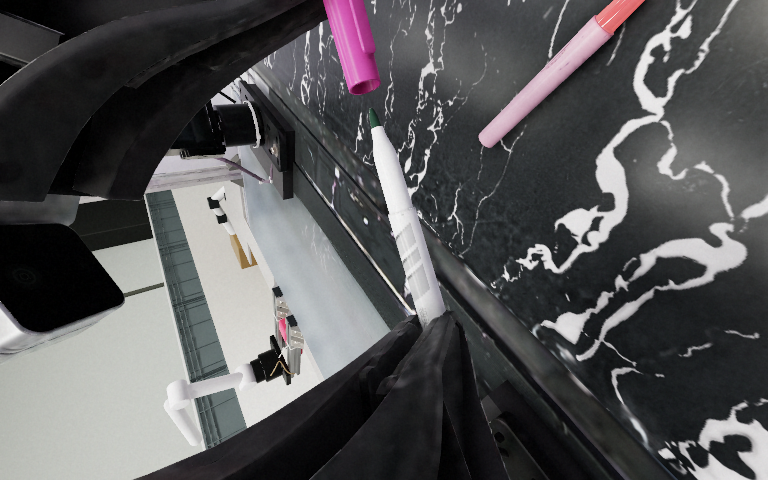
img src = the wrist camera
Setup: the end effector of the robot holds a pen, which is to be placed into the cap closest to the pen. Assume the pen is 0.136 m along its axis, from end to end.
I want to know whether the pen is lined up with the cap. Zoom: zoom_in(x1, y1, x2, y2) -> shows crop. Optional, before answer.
zoom_in(280, 30, 450, 200)
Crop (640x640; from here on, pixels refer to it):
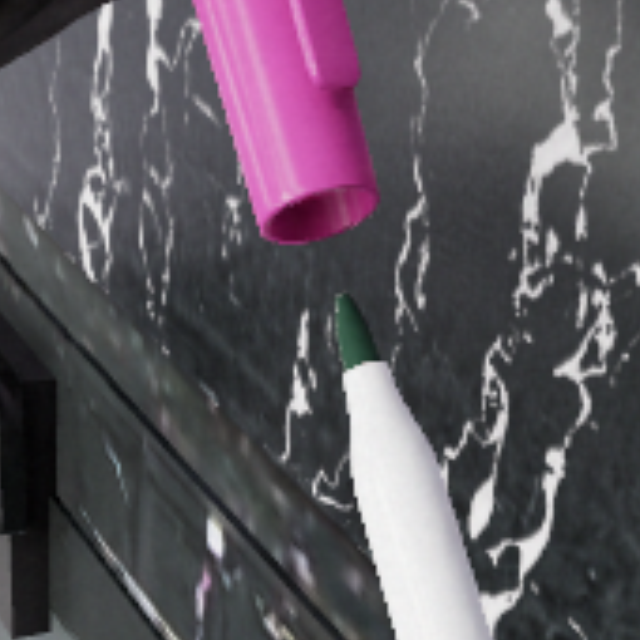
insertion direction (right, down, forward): [-0.27, -0.96, -0.08]
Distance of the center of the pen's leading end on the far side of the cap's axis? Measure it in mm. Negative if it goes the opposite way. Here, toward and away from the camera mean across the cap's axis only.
3
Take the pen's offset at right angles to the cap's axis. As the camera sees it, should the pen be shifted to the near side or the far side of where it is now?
the near side
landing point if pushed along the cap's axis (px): [324, 230]
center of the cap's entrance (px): [320, 216]
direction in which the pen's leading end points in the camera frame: [-0.29, -0.95, -0.10]
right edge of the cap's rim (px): [372, 200]
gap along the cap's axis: 6 mm
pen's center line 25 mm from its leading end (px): [422, 564]
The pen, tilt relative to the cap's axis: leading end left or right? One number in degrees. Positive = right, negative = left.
-1
